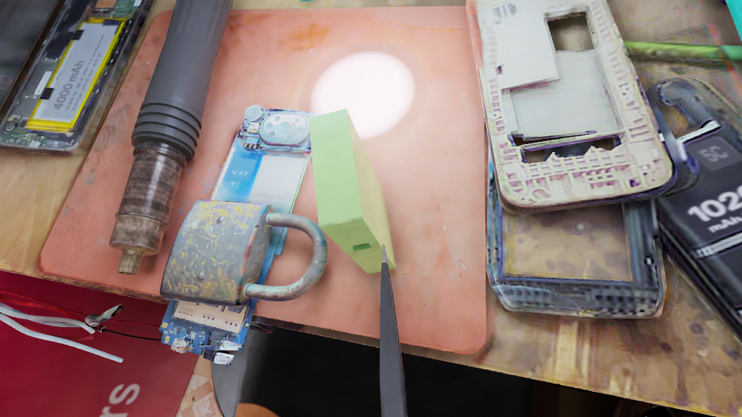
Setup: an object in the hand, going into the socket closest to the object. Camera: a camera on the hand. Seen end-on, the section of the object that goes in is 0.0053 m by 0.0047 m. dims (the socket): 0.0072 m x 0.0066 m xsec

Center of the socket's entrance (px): (360, 247)
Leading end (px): (383, 245)
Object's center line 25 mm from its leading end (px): (388, 315)
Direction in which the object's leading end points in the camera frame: [-0.04, -0.92, 0.40]
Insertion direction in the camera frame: [-0.14, -0.91, 0.39]
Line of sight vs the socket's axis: 73°
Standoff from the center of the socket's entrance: 1.0 mm
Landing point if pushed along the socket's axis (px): (383, 242)
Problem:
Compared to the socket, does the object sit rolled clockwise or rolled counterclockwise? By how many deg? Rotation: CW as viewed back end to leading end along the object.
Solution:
Hard to tell from this view: somewhere between 12° clockwise and 21° counterclockwise. A closer look or another angle would help.
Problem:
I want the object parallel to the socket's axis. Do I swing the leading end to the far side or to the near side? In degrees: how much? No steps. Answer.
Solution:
1° to the near side
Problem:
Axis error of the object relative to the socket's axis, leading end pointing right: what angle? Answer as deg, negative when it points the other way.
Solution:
6
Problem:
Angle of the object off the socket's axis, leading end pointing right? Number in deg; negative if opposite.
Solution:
6
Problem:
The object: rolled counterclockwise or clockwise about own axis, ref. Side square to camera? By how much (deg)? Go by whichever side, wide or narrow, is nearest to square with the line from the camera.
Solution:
Unclear from this view: somewhere between 4° clockwise and 29° counterclockwise. I'd look again from closer, or from another side.
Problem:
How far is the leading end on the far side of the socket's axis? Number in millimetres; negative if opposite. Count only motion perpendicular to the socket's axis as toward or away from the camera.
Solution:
-1.5
